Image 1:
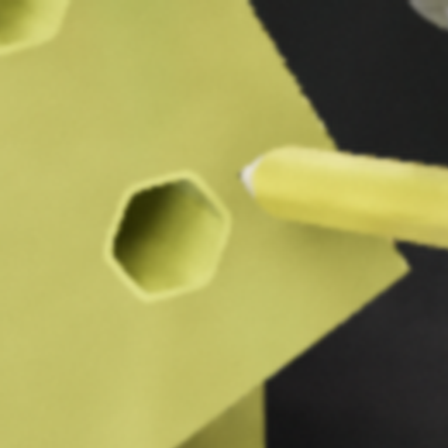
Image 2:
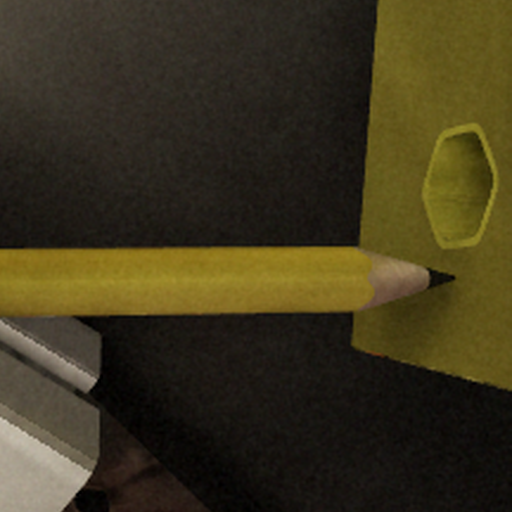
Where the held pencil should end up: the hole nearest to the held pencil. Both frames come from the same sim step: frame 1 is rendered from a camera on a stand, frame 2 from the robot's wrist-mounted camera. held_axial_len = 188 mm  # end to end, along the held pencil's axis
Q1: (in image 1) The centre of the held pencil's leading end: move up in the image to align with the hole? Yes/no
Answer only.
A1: no
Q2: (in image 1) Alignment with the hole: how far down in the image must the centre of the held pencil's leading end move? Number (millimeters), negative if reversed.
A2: 5.6
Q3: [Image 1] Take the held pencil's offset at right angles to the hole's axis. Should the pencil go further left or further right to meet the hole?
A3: left
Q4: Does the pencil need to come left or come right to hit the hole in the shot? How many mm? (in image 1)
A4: Left, 7.9 mm
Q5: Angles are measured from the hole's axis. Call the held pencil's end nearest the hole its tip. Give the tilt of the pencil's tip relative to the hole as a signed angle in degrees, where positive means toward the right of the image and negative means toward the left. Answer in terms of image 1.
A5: +2°
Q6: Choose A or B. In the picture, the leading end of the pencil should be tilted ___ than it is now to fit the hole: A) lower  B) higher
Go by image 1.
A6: B
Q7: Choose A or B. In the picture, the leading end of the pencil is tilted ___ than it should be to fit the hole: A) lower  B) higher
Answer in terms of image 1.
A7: A
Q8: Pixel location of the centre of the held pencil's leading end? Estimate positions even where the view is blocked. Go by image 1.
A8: (240, 174)
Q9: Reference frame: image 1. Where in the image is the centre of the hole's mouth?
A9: (168, 236)
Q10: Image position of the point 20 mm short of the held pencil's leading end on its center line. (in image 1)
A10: (312, 186)
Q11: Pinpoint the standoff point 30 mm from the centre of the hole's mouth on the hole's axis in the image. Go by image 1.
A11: (286, 313)
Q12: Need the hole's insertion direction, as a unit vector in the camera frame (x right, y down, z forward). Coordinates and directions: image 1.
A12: [-0.42, -0.30, 0.86]
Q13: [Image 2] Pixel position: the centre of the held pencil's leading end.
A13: (453, 278)
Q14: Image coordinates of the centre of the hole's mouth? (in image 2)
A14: (459, 186)
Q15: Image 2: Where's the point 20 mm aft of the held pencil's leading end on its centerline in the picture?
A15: (284, 279)
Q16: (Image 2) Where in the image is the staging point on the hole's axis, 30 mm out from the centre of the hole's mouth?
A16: (179, 164)
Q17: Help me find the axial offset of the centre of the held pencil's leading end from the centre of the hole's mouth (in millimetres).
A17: 0.3
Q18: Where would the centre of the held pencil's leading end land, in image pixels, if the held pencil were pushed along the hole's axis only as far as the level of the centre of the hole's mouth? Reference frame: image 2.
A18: (456, 278)
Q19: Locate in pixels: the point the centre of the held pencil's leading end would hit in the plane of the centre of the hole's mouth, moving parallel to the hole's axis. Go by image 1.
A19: (239, 174)
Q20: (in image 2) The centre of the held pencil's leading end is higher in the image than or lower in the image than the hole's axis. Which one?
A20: lower
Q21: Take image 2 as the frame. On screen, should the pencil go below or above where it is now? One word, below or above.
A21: above
